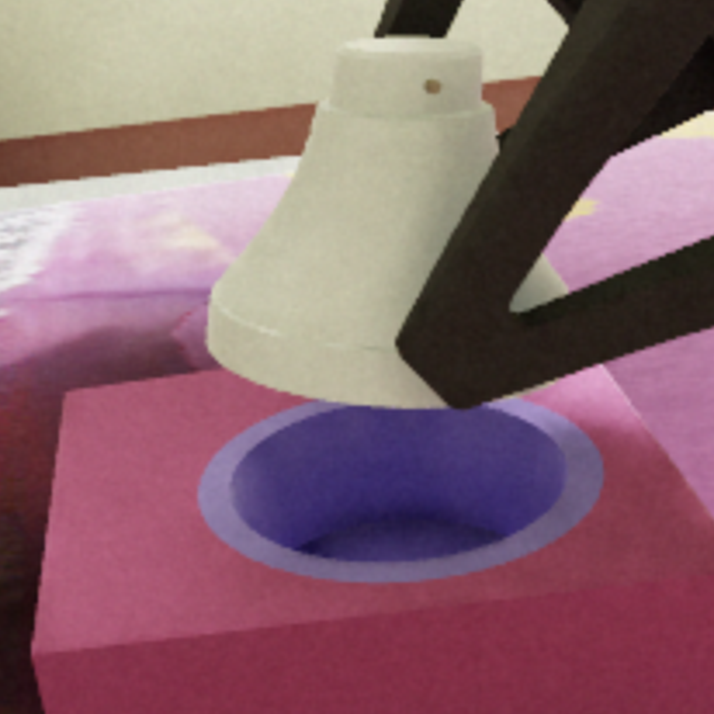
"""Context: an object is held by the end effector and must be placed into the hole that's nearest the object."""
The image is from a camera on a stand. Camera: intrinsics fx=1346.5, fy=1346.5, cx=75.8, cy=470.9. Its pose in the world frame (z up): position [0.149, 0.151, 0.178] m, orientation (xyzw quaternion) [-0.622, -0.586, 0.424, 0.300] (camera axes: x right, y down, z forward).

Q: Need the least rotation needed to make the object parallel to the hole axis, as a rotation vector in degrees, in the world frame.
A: [9, 4, 0]

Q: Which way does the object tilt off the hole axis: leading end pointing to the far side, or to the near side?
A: Near side

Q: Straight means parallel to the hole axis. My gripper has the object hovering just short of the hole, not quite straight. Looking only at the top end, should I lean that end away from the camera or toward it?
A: Toward the camera.

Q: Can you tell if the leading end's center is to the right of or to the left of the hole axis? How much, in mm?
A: Right, 0.4 mm

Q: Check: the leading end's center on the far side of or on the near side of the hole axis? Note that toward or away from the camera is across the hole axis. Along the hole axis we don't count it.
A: Near side

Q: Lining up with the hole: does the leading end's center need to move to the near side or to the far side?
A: Far side
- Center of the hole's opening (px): (393, 472)
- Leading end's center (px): (385, 343)
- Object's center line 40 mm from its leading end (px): (405, 95)
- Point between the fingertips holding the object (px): (362, 310)
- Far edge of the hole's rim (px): (387, 400)
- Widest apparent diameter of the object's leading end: 368 px
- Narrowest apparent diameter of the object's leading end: 114 px
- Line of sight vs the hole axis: 61°
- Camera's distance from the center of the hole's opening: 25.4 cm
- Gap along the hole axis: 31.0 mm
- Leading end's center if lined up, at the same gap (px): (381, 316)
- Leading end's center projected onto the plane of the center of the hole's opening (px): (398, 504)
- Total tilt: 10°
